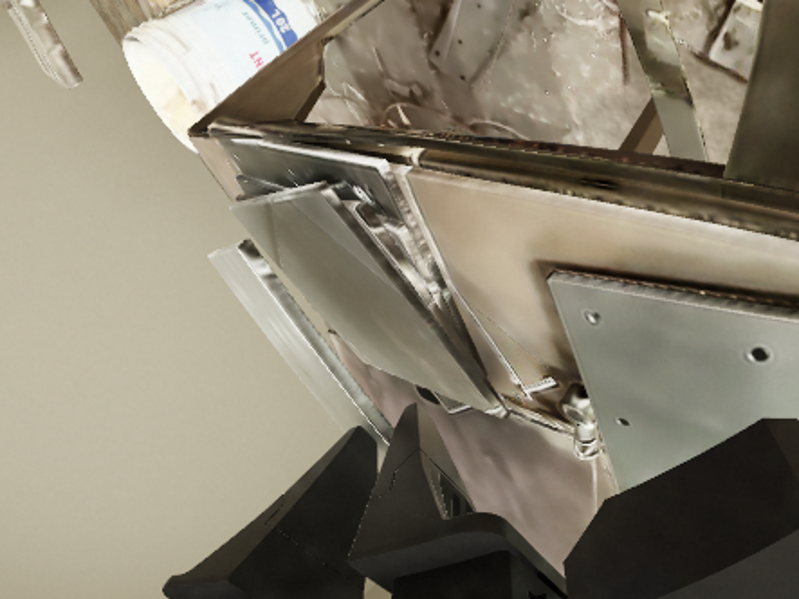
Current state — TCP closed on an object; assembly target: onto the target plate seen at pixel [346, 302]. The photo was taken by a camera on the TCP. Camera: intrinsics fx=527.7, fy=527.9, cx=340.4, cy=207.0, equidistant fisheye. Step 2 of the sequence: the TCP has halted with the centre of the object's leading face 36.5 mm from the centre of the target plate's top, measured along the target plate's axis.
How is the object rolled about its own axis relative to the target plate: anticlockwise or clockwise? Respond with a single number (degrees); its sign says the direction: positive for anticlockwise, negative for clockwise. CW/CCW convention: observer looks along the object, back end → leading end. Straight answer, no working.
7
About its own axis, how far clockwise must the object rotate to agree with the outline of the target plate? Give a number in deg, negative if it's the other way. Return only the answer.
7
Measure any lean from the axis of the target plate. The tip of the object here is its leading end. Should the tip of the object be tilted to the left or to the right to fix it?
The tip should be tilted to the left.
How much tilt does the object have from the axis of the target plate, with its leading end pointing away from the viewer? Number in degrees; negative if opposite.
-2
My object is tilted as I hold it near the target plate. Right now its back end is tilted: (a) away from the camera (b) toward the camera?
a
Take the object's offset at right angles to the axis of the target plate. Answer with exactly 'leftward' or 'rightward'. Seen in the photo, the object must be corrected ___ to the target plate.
leftward
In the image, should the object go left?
Yes
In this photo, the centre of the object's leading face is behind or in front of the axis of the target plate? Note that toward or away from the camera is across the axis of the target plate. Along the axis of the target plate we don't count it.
in front
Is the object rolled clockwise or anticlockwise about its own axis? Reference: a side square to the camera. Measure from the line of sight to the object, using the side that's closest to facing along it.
clockwise
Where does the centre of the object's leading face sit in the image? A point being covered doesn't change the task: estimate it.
(323, 375)
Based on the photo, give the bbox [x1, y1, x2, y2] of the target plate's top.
[226, 185, 502, 420]
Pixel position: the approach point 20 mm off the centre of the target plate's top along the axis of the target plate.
(317, 333)
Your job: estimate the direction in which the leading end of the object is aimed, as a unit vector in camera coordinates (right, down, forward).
[0.76, -0.57, 0.32]
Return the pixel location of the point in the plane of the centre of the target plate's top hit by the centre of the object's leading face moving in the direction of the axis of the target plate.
(384, 310)
